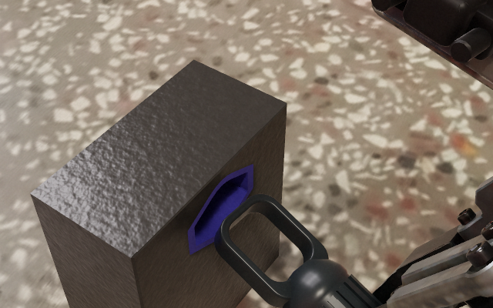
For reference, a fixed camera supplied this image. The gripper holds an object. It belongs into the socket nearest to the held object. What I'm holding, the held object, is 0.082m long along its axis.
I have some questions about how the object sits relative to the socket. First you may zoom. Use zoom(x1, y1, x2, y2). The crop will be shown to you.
zoom(170, 78, 400, 308)
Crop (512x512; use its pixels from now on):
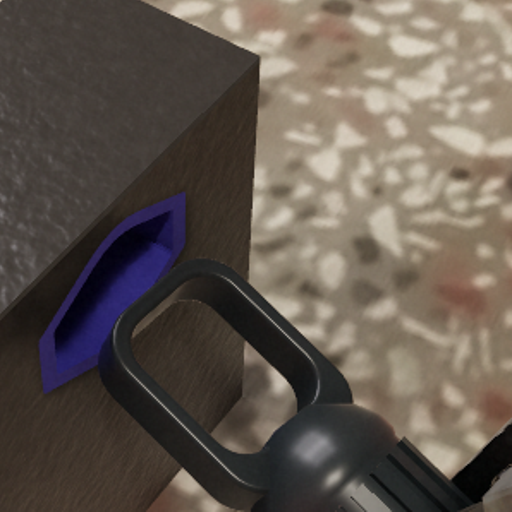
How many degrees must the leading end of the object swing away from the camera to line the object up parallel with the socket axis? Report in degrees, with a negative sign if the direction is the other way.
+14
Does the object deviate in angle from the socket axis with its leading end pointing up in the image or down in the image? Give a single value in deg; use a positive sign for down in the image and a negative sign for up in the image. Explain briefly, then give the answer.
Leading end at [142, 300]
30 mm back along its center line: [274, 430]
If it were straight, that would be at [297, 387]
The difference has a component of 49.5 px down in the image
At about 6.36 px/mm, that's 49.5 / 6.36 = 7.8 mm
Its back end leans asin(7.8 / 30) = 15° that way, so its leading end points up in the image
=> -15
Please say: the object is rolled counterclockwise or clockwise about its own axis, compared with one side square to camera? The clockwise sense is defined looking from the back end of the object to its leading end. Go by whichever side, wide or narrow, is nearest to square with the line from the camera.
Clockwise
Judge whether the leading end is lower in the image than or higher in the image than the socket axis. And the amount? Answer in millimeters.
0.6 mm higher
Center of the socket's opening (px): [116, 290]
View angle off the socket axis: 67°
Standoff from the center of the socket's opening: 4.8 mm
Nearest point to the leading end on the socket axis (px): [139, 303]
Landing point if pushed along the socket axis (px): [118, 287]
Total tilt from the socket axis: 20°
